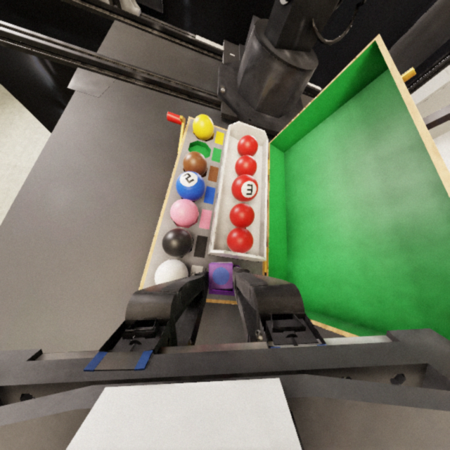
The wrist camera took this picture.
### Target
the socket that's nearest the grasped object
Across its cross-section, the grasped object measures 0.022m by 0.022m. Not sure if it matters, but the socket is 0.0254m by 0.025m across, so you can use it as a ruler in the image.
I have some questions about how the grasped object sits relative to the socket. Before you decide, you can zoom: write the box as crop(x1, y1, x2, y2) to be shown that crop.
crop(180, 210, 280, 310)
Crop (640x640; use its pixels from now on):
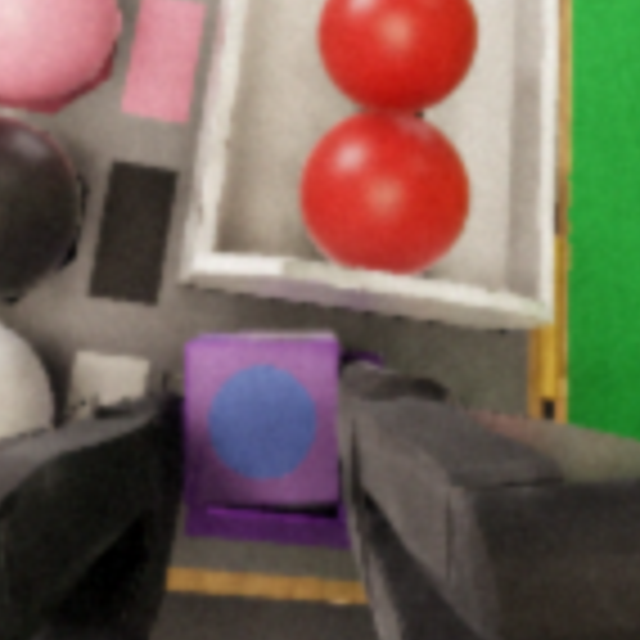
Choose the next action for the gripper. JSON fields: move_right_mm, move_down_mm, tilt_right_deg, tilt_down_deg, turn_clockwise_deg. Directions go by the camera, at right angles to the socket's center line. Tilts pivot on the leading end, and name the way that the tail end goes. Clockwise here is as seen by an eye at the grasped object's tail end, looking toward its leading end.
{"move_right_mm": 5.7, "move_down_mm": 6.5, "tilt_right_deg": 15, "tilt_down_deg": -5, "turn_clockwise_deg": 9}
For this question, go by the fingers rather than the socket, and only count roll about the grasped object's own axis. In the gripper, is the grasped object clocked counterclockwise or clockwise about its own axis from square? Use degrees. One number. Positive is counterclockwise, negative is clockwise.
-2
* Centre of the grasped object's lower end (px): [267, 402]
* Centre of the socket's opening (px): [289, 440]
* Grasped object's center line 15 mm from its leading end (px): [264, 414]
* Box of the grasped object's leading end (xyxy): [199, 331, 336, 474]
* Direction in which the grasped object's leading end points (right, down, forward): [0.01, 0.22, 0.98]
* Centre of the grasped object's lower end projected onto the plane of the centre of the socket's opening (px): [257, 400]
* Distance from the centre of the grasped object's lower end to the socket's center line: 9 mm
